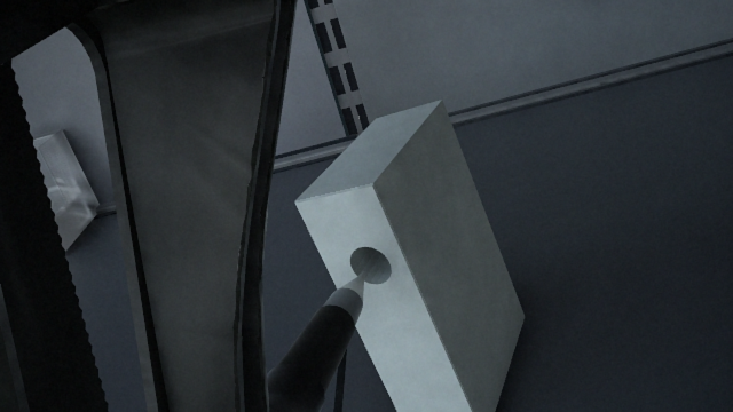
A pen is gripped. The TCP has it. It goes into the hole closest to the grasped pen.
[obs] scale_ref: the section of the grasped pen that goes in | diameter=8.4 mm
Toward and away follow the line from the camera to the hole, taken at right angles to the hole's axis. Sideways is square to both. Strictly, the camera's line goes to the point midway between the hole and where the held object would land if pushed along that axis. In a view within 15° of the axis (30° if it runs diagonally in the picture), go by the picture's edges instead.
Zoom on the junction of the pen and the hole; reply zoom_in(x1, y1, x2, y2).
zoom_in(280, 220, 440, 380)
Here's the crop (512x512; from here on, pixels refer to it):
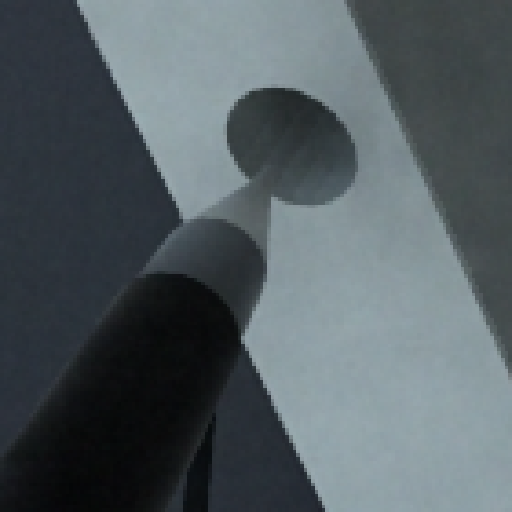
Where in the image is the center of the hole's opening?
(290, 147)
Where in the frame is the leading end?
(270, 170)
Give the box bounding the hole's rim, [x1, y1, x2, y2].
[226, 87, 357, 206]
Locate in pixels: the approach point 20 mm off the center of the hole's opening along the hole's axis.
(169, 325)
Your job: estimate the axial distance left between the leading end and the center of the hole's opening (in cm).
0.3
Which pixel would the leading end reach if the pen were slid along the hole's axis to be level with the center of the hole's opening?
(285, 148)
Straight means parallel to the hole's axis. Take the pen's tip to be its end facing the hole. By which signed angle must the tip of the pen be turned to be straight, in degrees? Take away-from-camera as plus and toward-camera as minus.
-15°
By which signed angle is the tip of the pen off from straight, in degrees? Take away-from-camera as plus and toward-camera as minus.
+15°
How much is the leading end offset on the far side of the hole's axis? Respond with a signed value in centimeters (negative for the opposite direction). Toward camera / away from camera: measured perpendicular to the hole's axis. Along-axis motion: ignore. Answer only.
0.0
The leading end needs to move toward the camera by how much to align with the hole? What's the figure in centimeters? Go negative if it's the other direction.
0.0
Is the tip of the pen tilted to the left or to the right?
The tip is tilted to the left.
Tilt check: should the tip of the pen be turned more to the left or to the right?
right
